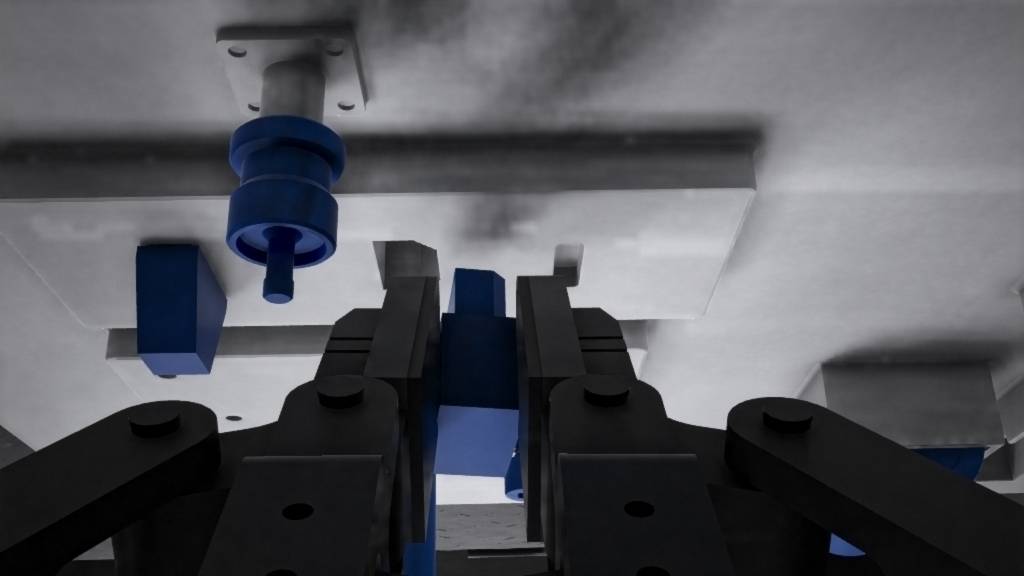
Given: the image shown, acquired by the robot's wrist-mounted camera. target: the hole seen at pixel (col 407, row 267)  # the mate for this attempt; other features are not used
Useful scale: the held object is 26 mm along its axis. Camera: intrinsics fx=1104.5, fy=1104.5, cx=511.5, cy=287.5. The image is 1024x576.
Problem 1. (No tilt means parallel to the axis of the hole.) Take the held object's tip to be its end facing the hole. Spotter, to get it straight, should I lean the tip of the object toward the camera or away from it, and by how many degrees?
Toward the camera, 11°

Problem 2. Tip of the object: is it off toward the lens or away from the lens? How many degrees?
Away from the lens, 11°

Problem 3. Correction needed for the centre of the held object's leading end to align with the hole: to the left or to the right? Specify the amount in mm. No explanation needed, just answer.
11.1 mm left

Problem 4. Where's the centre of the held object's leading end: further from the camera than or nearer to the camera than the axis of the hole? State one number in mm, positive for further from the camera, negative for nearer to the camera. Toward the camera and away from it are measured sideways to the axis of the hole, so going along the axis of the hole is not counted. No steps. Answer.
-6.2

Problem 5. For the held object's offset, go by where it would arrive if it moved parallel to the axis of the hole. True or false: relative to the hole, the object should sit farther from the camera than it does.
True

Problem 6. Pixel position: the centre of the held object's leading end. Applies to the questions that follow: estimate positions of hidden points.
(474, 300)

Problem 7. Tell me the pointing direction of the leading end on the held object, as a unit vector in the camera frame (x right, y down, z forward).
[-0.02, -0.81, 0.59]

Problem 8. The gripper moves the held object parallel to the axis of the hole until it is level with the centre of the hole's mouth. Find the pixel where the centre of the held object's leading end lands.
(474, 251)
